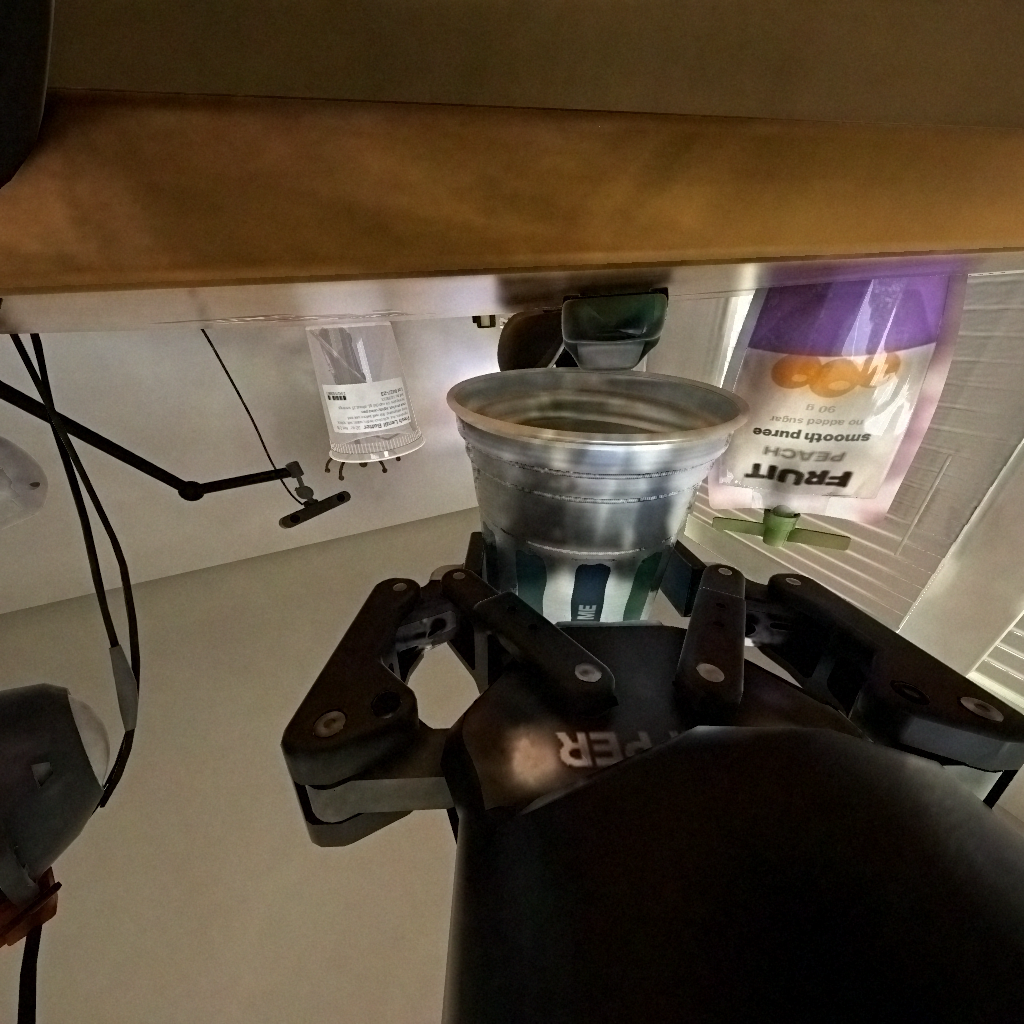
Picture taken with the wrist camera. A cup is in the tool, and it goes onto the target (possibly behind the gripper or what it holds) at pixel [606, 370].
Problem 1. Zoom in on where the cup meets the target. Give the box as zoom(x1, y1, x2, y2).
zoom(400, 200, 830, 630)
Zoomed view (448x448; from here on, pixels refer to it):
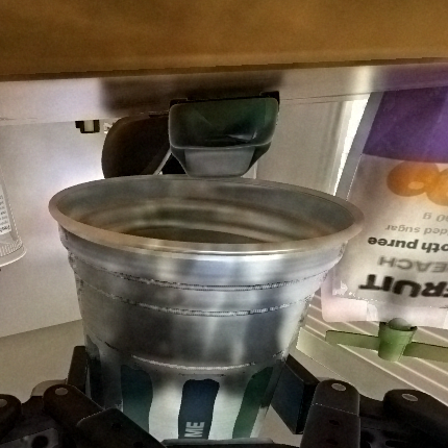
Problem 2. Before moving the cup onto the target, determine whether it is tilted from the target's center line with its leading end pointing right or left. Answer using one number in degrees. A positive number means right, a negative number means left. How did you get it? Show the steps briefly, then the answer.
Leading end at (196, 197)
50 mm back along its center line: (182, 327)
If it were straight, that would be at (190, 329)
The difference has a component of 8.9 px left
At about 2.58 px/mm, that's 8.9 / 2.58 = 3.4 mm
Its back end leans asin(3.4 / 50) = 4° that way, so its leading end points right
So: 4
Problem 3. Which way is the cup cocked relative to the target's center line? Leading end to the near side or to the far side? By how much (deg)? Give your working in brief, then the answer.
Leading end at (196, 197)
50 mm back along its center line: (182, 327)
If it were straight, that would be at (190, 329)
The difference has a component of 1.4 px to the far side
At about 1.25 px/mm, that's 1.4 / 1.25 = 1.1 mm
Its back end leans asin(1.1 / 50) = 1° that way, so its leading end points to the near side
So: near side, 1 degree
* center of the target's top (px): (215, 177)
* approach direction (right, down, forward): [-0.06, -0.87, -0.48]
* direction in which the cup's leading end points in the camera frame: [0.00, -0.86, -0.51]
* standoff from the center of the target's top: 5.9 mm
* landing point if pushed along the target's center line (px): (197, 177)
